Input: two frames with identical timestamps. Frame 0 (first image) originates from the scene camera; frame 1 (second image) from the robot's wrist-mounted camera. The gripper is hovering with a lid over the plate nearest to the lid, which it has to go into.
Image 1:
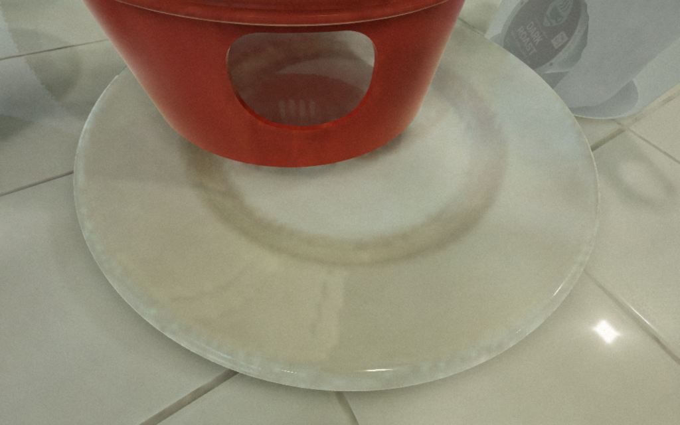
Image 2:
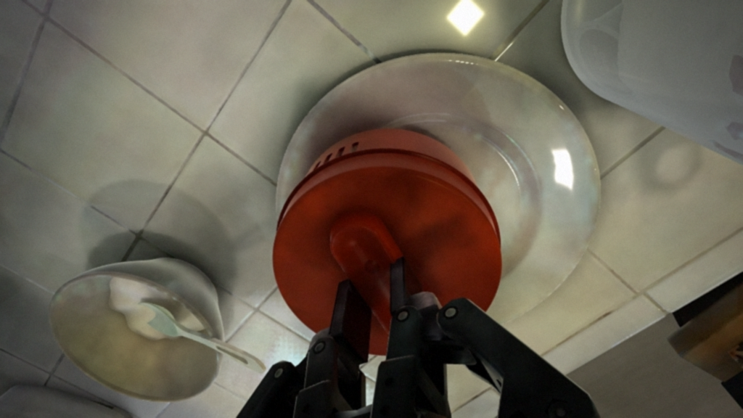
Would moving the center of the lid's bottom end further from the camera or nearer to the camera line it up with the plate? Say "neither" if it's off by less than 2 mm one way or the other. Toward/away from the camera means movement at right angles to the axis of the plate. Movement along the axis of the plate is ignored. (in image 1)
Nearer

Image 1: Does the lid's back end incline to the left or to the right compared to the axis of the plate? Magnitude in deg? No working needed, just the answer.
0 deg

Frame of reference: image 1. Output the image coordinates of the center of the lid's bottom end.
(296, 65)

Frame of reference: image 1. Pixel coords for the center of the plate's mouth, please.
(348, 103)

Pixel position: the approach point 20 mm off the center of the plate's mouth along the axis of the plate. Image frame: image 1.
(352, 56)

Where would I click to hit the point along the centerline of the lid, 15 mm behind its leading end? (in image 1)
(292, 28)

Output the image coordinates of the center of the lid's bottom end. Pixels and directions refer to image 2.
(388, 218)

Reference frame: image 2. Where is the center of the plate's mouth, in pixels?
(430, 226)

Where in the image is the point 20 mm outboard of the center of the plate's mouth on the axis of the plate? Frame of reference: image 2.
(432, 242)

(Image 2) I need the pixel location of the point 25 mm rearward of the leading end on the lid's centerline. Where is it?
(387, 238)

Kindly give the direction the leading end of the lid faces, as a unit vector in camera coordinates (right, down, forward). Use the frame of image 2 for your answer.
[0.07, -0.46, 0.89]

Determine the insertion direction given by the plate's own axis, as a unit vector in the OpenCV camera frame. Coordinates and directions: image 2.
[0.07, -0.46, 0.88]

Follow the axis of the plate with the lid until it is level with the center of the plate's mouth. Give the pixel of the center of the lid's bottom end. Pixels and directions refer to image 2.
(388, 214)

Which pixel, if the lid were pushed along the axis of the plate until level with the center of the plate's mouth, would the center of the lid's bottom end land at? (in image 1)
(297, 77)
